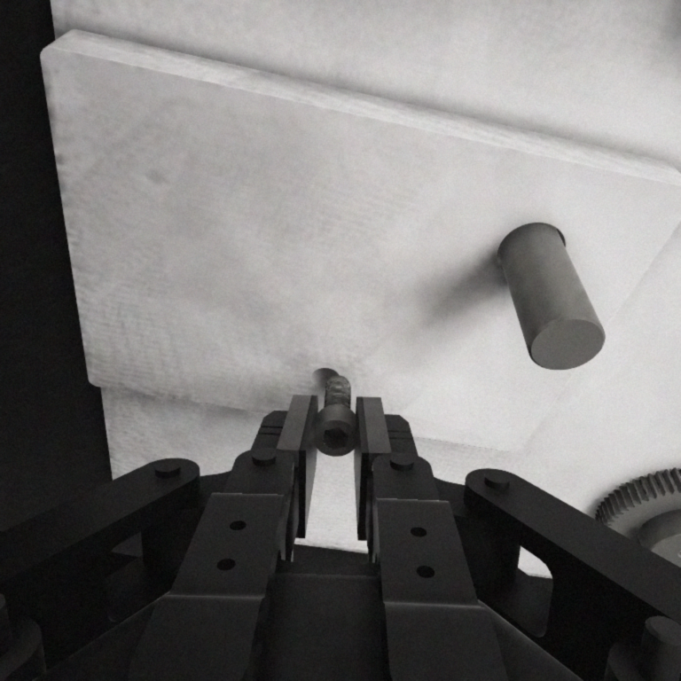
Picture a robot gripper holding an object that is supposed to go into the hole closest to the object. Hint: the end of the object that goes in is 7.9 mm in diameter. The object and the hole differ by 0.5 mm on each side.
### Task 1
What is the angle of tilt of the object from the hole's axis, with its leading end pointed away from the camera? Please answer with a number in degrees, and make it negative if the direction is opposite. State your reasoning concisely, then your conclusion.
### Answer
Leading end at (338, 386)
20 mm back along its center line: (336, 422)
If it were straight, that would be at (335, 436)
The difference has a component of 12.3 px nearer to the camera
At about 2.21 px/mm, that's 12.3 / 2.21 = 5.6 mm
Its tail end leans asin(5.6 / 20) = 16° that way, so its leading end points further from the camera
Answer: 16
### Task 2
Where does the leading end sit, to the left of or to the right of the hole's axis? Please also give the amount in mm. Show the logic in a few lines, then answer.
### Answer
Leading end at (338, 386), hole at (325, 378)
Gap along the axis ≈ 2.8 mm
Pushed straight in, it lands at (338, 379)
Its miss has a component of 13.5 px to the right
Scale that way ≈ 3.13 px/mm
Offset = 13.5 / 3.13 = 4.3 mm
Answer: Right, 4.3 mm
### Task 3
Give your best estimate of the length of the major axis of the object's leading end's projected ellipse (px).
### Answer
25 px
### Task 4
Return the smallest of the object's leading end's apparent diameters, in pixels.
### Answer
22 px
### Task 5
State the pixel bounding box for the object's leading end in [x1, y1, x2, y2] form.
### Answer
[326, 375, 350, 396]
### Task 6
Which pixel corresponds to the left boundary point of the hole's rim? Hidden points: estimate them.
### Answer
(311, 377)
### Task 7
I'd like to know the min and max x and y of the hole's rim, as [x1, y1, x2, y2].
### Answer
[311, 368, 339, 388]
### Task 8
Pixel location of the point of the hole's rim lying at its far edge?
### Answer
(324, 388)
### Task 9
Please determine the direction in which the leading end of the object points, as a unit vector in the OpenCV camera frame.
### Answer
[0.03, -0.44, 0.90]
